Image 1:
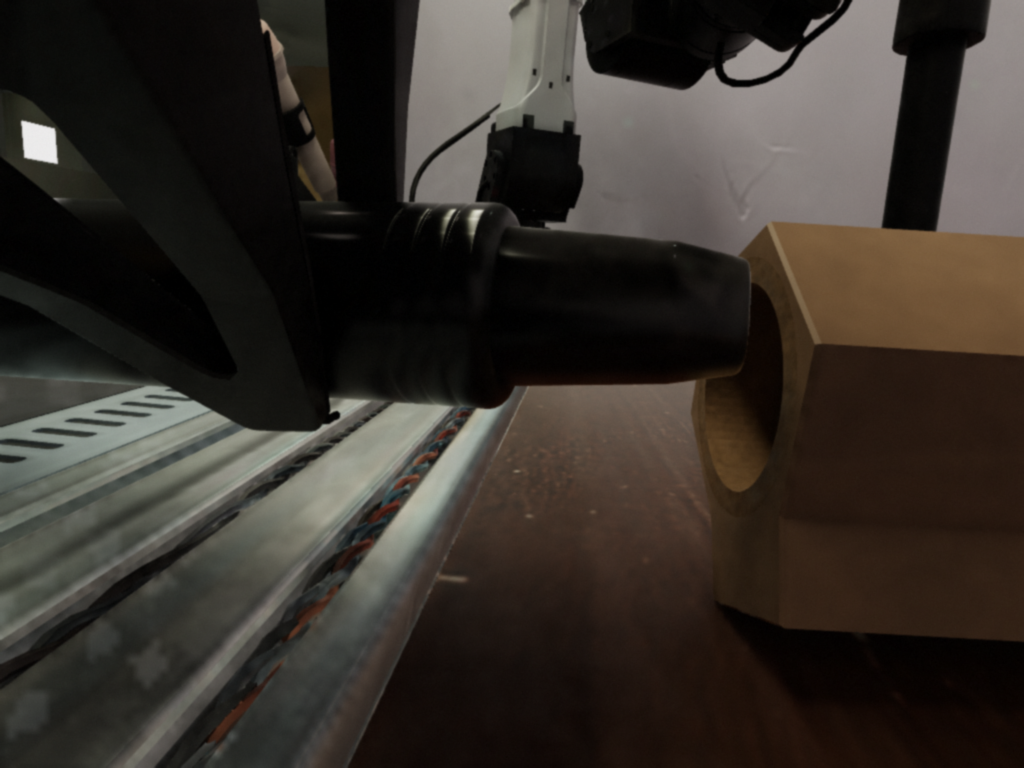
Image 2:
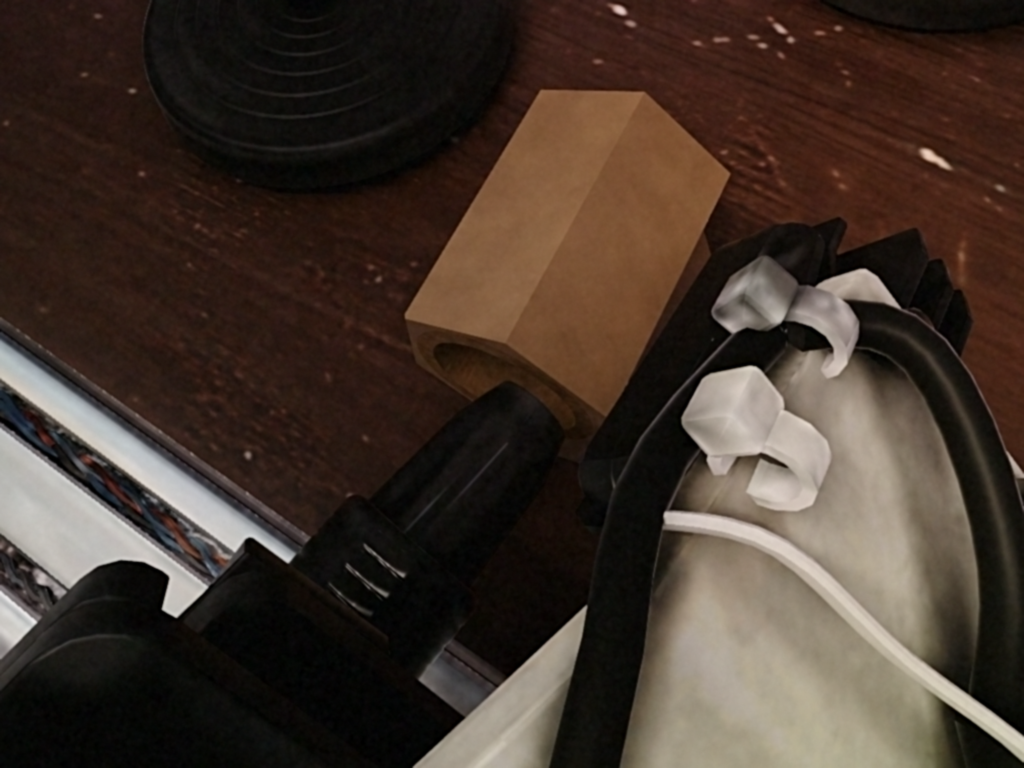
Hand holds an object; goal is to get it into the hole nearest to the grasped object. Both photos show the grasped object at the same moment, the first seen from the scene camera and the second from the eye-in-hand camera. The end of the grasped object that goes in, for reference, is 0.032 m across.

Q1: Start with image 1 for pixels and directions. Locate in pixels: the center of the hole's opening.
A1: [737, 386]
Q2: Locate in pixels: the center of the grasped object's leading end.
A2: [744, 317]
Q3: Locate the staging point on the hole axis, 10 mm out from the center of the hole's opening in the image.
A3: [677, 383]
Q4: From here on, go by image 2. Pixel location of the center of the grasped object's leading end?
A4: [537, 407]
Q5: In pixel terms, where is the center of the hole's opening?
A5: [503, 388]
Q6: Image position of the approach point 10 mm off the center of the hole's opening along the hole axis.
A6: [481, 427]
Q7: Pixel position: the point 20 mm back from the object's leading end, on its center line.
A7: [470, 484]
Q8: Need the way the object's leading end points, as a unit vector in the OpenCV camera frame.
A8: [0.64, -0.74, 0.20]
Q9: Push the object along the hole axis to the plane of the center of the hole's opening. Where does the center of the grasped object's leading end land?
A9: [547, 387]
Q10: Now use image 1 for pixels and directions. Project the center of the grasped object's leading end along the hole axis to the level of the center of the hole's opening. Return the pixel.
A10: [775, 319]
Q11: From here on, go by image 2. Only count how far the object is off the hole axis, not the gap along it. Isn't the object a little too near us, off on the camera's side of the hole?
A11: Yes
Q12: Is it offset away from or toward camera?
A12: Toward
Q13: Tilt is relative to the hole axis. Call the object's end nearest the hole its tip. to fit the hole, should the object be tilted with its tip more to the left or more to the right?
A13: left
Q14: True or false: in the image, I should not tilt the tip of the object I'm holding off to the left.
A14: False
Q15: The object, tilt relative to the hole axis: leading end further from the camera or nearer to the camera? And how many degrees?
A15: 5.3° nearer
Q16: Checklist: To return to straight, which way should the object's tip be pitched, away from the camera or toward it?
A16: The tip should be pitched 5.3° away from the camera.
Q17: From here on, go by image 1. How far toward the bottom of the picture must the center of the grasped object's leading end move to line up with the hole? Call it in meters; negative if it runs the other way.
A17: 0.011
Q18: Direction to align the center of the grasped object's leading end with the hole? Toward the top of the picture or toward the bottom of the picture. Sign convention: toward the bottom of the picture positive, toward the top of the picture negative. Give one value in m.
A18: 0.011
